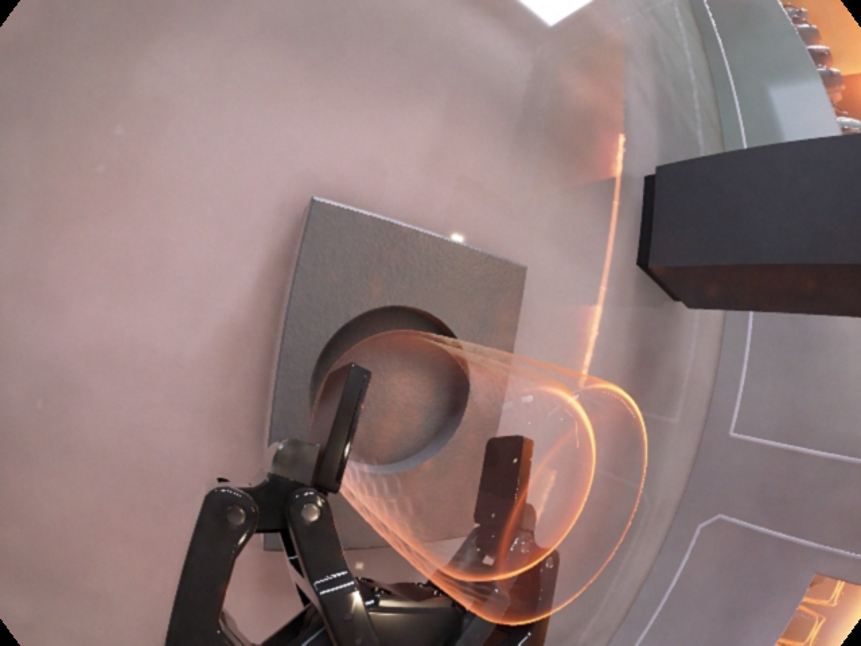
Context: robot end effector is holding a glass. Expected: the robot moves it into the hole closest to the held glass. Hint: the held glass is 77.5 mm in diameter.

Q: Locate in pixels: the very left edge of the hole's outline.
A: (309, 402)
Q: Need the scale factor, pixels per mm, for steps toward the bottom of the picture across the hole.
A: 2.1
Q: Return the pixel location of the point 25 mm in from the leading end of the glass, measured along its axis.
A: (430, 438)
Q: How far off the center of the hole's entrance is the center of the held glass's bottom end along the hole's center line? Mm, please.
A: 13.2 mm
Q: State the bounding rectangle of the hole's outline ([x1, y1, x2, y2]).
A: [310, 305, 469, 473]
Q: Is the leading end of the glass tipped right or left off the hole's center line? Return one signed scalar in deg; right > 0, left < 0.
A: -1
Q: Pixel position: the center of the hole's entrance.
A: (396, 393)
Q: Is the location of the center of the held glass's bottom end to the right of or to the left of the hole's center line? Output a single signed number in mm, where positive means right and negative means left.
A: -3.4
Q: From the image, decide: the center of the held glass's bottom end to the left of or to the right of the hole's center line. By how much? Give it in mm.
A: 3.4 mm left
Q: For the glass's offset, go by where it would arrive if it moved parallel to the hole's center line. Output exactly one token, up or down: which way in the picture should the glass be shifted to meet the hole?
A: up
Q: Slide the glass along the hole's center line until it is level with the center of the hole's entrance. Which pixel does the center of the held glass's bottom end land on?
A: (390, 412)
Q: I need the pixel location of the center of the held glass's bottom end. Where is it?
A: (402, 421)
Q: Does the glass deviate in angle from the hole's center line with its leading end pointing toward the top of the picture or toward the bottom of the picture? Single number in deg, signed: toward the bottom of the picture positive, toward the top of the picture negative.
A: 2
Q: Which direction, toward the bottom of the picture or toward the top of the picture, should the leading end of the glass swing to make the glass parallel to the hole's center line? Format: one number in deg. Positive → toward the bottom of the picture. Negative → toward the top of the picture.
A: -2
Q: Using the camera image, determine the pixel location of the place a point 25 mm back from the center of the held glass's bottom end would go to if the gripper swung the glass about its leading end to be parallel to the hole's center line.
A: (430, 441)
